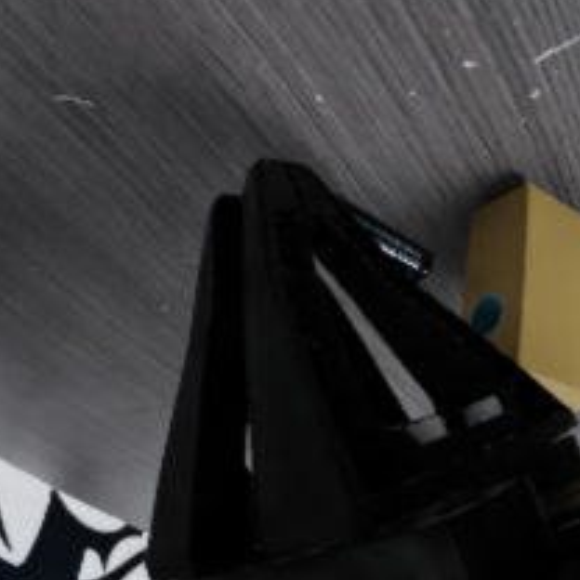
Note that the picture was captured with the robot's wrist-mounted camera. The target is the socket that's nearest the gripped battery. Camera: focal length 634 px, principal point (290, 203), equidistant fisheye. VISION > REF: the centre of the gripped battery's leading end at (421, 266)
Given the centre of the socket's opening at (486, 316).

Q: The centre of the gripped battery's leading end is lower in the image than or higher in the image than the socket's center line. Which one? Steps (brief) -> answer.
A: Leading end at (421, 266), socket at (486, 316)
Gap along the axis ≈ 26.7 mm
Pushed straight in, it lands at (494, 300)
Its miss has a component of 17.8 px up in the image
Scale that way ≈ 3.59 px/mm
Offset = 17.8 / 3.59 = 5.0 mm
Final answer: Higher
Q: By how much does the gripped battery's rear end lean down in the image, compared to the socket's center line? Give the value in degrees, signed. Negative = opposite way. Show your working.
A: Leading end at (421, 266)
10 mm back along its center line: (393, 250)
If it were straight, that would be at (390, 252)
The difference has a component of 2.7 px up in the image
At about 4.0 px/mm, that's 2.7 / 4.0 = 0.7 mm
Its rear end leans asin(0.7 / 10) = 4° that way, so its leading end points down in the image
Final answer: -4
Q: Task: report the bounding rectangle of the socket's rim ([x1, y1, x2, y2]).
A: [471, 295, 501, 337]
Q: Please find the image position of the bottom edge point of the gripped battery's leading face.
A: (412, 284)
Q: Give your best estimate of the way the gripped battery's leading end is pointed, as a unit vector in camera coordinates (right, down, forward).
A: [0.80, 0.45, 0.40]
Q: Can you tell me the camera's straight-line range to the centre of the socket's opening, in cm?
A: 18.1 cm
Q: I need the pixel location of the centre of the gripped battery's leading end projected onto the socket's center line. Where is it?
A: (412, 283)
